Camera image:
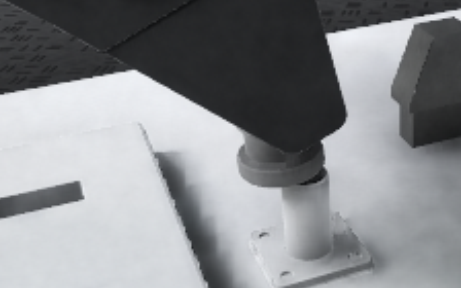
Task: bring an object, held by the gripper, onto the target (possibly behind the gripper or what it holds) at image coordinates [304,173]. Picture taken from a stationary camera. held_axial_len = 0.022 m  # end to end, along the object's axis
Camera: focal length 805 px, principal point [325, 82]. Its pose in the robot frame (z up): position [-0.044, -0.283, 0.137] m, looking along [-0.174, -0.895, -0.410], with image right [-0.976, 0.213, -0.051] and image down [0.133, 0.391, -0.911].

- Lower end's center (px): [282, 166]
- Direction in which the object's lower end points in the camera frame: [0.10, 0.91, 0.41]
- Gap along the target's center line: 2.1 mm
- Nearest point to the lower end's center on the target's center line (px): [303, 162]
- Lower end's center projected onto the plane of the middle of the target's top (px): [283, 177]

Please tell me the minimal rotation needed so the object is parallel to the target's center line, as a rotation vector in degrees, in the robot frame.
[0, -3, 0]

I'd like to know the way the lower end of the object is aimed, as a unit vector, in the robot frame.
[-0.05, 0.01, -1.00]
